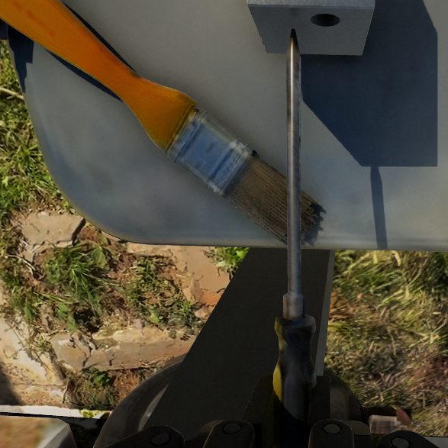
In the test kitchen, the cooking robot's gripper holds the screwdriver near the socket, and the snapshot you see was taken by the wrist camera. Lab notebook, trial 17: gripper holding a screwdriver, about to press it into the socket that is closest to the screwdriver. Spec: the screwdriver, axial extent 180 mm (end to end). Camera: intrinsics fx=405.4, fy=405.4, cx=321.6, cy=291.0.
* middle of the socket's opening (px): (325, 20)
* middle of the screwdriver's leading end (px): (293, 29)
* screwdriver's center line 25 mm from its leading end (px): (293, 115)
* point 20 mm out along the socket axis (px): (323, 91)
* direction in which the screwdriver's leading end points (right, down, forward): [0.02, -0.98, -0.21]
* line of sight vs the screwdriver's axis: 69 degrees
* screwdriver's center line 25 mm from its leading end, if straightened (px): (292, 115)
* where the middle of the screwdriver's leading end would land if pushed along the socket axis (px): (293, 21)
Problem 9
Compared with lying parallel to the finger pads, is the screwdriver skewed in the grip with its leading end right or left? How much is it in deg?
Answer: 0 degrees
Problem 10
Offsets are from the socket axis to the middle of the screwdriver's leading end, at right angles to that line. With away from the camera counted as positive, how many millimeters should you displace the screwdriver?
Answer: -2 mm
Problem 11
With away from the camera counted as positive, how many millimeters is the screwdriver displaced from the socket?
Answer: 2 mm
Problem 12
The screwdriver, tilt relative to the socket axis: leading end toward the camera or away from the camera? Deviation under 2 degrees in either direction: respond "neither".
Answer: neither
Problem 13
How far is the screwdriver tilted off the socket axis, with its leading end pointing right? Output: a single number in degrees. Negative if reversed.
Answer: 0
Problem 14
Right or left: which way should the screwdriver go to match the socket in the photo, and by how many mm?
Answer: Right, 10 mm
